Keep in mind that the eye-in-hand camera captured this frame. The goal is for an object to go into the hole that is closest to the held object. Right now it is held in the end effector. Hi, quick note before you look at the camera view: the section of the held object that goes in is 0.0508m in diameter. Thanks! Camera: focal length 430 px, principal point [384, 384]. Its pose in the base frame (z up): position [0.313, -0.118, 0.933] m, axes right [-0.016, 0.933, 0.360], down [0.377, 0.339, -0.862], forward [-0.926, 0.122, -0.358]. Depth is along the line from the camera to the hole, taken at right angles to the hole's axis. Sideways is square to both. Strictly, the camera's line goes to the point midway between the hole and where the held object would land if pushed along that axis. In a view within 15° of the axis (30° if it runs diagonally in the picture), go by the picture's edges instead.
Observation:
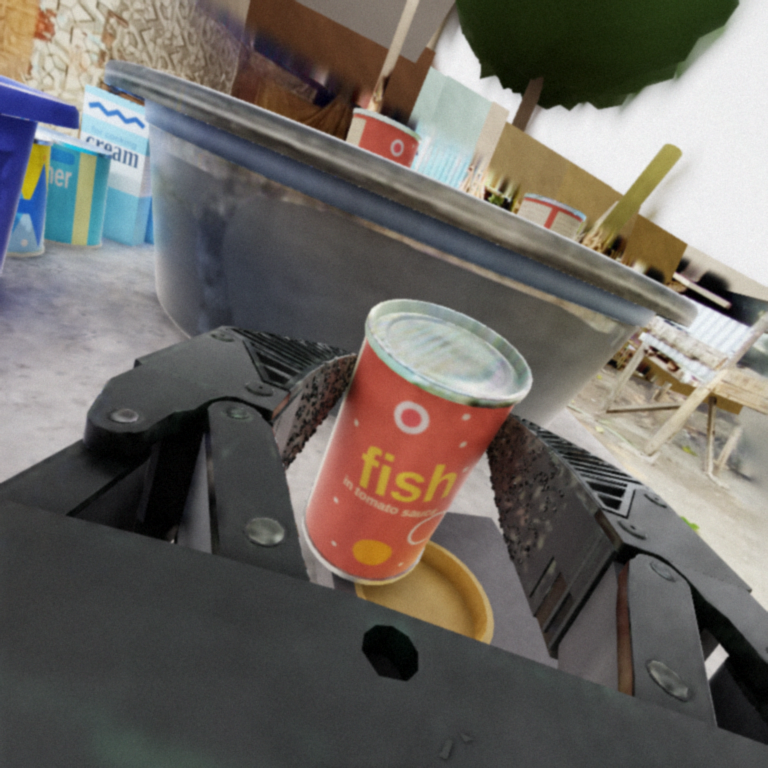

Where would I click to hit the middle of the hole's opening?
[424, 589]

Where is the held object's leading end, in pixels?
[364, 524]

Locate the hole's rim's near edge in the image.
[404, 643]

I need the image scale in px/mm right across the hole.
2.7

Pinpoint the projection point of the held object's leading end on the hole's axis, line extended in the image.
[431, 577]

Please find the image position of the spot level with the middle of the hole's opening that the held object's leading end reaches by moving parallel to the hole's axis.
[358, 536]

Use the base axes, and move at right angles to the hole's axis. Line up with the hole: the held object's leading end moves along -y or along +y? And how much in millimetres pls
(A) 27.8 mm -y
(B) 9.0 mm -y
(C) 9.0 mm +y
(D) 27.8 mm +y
D

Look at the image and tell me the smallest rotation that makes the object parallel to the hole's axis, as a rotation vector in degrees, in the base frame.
[-2, -12, 0]

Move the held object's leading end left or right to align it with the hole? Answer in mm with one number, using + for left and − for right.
-31.8

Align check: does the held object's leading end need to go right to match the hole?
Yes

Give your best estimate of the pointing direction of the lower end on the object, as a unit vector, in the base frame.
[-0.20, 0.04, -0.98]

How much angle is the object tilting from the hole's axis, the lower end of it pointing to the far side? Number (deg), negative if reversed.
12

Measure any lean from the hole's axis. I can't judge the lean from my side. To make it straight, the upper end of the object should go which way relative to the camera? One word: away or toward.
away

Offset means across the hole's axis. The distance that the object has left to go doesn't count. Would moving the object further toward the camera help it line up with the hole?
Yes

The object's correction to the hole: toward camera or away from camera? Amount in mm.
Toward camera, 6.5 mm.

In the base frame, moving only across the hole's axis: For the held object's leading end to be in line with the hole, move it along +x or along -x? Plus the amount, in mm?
16.9 mm +x
